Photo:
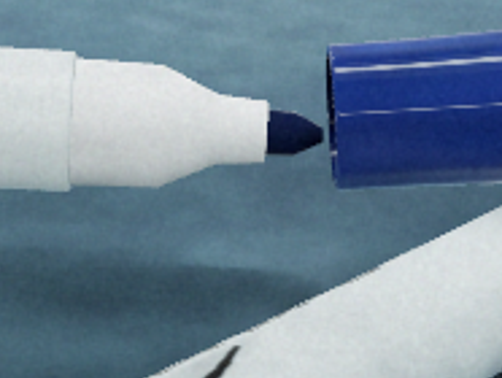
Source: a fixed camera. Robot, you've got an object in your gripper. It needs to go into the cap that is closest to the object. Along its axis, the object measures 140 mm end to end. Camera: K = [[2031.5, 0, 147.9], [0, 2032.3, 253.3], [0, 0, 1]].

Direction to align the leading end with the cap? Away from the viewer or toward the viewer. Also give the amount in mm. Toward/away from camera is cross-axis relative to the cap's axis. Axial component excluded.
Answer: Hard to tell from this view: probably between 10 mm toward and 11 mm away. I'd look again from closer, or from another side.
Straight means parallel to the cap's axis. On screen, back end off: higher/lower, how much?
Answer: Higher, 7°
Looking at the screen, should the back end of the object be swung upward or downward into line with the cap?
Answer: downward
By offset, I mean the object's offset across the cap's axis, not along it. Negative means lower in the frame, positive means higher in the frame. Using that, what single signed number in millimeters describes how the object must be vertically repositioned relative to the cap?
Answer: +2 mm
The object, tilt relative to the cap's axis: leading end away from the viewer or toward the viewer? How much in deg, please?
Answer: 2 degrees away
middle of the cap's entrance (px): [331, 118]
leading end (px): [322, 135]
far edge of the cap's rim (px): [328, 118]
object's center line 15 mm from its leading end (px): [179, 127]
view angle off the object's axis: 85 degrees
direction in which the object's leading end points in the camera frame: [1.00, 0.05, 0.00]
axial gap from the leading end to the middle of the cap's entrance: 1 mm
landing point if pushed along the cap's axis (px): [331, 134]
